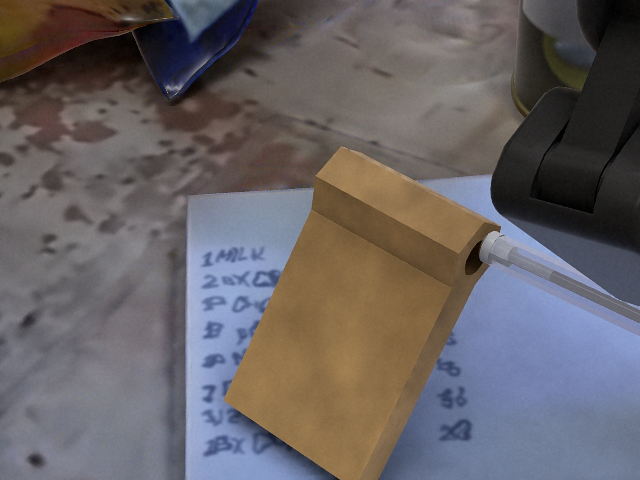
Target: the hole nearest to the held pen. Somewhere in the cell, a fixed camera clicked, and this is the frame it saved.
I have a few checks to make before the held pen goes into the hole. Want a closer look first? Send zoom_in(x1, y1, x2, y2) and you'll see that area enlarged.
zoom_in(440, 170, 600, 330)
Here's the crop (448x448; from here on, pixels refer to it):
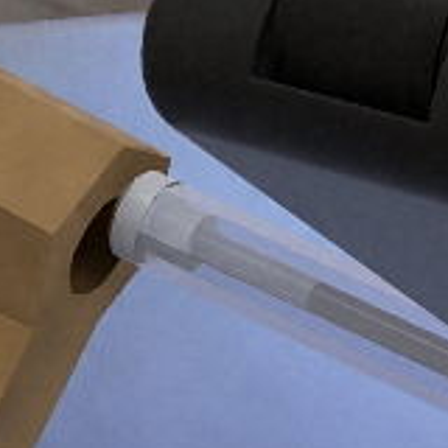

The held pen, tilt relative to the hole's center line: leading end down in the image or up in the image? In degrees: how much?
Down, 3 deg

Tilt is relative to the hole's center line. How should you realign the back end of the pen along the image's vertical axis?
Tilt it down
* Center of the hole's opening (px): (102, 244)
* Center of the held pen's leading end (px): (129, 210)
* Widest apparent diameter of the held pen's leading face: 93 px
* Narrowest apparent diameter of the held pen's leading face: 37 px
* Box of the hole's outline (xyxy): [69, 194, 136, 294]
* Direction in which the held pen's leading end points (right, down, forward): [-0.78, -0.39, 0.50]
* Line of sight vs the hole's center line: 66 deg

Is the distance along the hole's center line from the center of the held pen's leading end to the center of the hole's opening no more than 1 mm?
Yes
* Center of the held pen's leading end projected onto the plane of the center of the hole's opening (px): (123, 207)
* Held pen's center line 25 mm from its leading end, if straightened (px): (383, 345)
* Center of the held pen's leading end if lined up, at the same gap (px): (108, 248)
